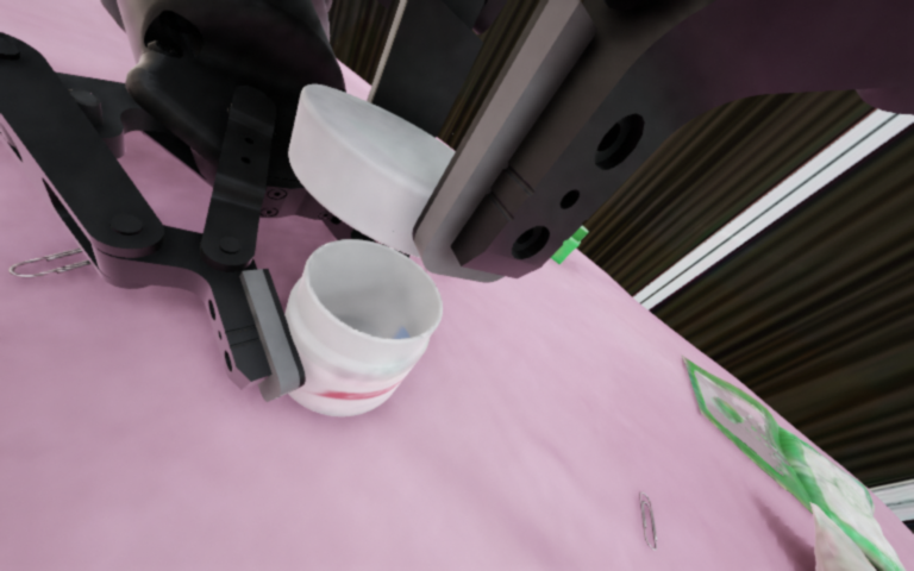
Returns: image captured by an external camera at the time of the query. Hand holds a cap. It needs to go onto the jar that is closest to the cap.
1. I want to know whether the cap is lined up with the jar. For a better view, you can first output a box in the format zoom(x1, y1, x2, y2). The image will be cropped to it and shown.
zoom(170, 70, 580, 480)
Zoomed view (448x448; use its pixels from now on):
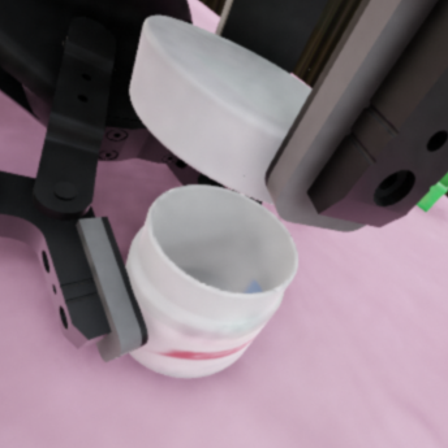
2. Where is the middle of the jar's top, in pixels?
[233, 232]
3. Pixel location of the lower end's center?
[256, 140]
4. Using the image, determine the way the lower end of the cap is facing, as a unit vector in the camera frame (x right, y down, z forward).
[-0.51, 0.69, 0.52]
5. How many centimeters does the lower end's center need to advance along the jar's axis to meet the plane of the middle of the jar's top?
2.94 cm
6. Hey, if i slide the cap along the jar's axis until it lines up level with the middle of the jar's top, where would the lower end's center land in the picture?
[218, 223]
